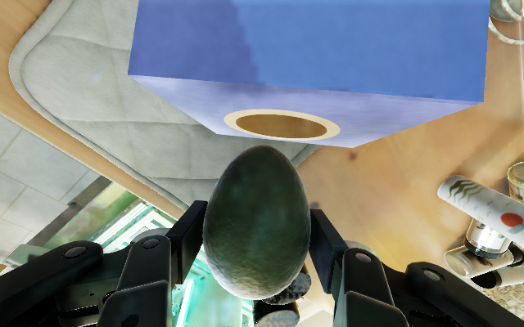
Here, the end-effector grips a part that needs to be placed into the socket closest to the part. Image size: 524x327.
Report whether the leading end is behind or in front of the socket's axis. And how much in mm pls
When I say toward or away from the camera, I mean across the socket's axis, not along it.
Hard to tell from this view: somewhere between 3.0 mm in front and 8.0 mm behind. I'd look again from closer, or from another side.

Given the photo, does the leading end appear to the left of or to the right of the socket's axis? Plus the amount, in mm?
7.5 mm left

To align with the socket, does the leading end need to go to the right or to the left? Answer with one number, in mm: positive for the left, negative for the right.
-7.5
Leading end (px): (265, 144)
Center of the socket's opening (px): (280, 128)
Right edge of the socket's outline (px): (325, 133)
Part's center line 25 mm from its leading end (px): (261, 187)
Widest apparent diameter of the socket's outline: 92 px
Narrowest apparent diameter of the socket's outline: 23 px
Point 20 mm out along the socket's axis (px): (276, 163)
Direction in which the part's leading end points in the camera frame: [0.10, -0.99, 0.04]
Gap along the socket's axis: 9.8 mm
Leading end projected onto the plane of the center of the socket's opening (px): (267, 128)
